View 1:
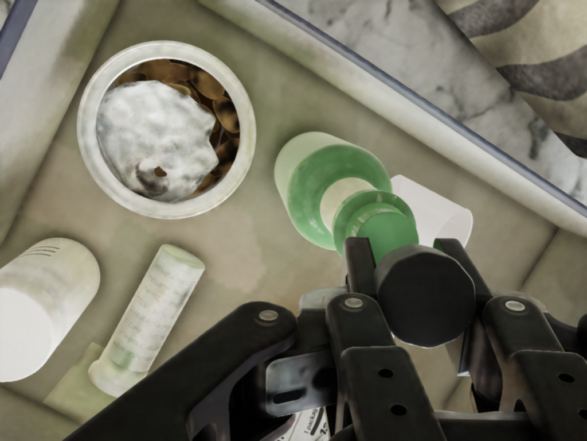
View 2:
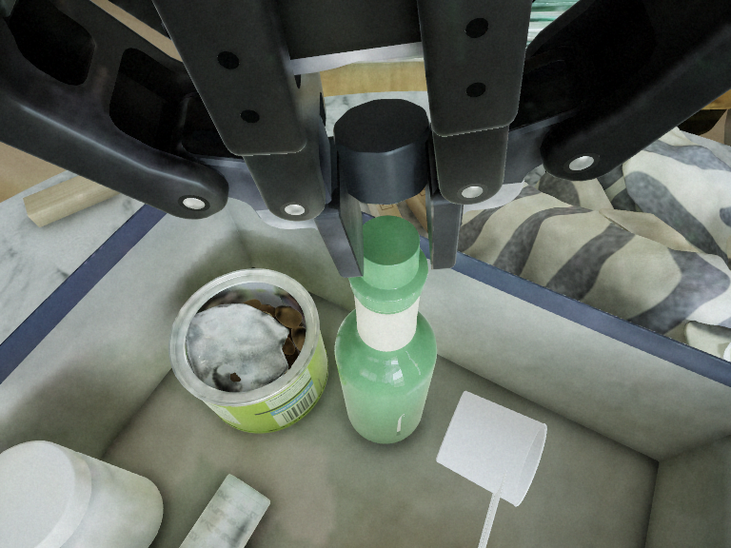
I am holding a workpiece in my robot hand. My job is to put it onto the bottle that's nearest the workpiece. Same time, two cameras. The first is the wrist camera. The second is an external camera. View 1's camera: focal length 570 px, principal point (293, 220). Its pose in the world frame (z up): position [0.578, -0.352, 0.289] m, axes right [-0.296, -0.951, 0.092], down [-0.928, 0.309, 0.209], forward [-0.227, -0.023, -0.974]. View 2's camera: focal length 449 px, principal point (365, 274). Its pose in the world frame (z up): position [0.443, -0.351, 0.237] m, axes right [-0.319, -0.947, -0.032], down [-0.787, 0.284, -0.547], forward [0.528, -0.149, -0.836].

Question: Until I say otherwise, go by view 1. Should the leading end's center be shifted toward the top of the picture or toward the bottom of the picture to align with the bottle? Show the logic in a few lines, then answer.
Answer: Leading end at (414, 287), bottle at (387, 244)
Gap along the axis ≈ 30.7 mm
Pushed straight on, it lands at (384, 255)
Its miss has a component of 10.9 px toward the bottom of the picture
Scale that way ≈ 3.18 px/mm
Offset = 10.9 / 3.18 = 3.4 mm
=> up
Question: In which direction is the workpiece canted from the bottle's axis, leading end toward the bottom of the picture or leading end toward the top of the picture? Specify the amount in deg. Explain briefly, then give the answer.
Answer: Leading end at (414, 287)
10 mm back along its center line: (422, 296)
If it were straight, that would be at (427, 301)
The difference has a component of 4.5 px toward the top of the picture
At about 4.04 px/mm, that's 4.5 / 4.04 = 1.1 mm
Its back end leans asin(1.1 / 10) = 6° that way, so its leading end points toward the bottom of the picture
=> down, 6°
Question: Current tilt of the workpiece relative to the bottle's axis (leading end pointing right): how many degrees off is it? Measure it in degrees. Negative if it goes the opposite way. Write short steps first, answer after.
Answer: Leading end at (414, 287)
10 mm back along its center line: (422, 296)
If it were straight, that would be at (427, 301)
The difference has a component of 4.8 px left
At about 4.14 px/mm, that's 4.8 / 4.14 = 1.2 mm
Its back end leans asin(1.2 / 10) = 7° that way, so its leading end points right
=> +7
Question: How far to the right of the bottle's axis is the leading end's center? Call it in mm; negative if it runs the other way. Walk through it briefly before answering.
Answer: Leading end at (414, 287), bottle at (387, 244)
Gap along the axis ≈ 30.7 mm
Pushed straight on, it lands at (384, 255)
Its miss has a component of 2.3 px left
Scale that way ≈ 3.22 px/mm
Offset = 2.3 / 3.22 = 0.7 mm
=> -0.7
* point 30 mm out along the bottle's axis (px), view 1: (416, 273)
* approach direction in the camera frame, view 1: [-0.09, -0.21, 0.97]
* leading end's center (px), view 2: (386, 175)
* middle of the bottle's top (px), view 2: (387, 239)
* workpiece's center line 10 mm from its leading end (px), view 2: (382, 142)
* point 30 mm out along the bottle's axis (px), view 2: (388, 168)
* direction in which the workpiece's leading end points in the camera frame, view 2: [0.15, 0.63, 0.76]
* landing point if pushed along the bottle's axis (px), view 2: (386, 248)
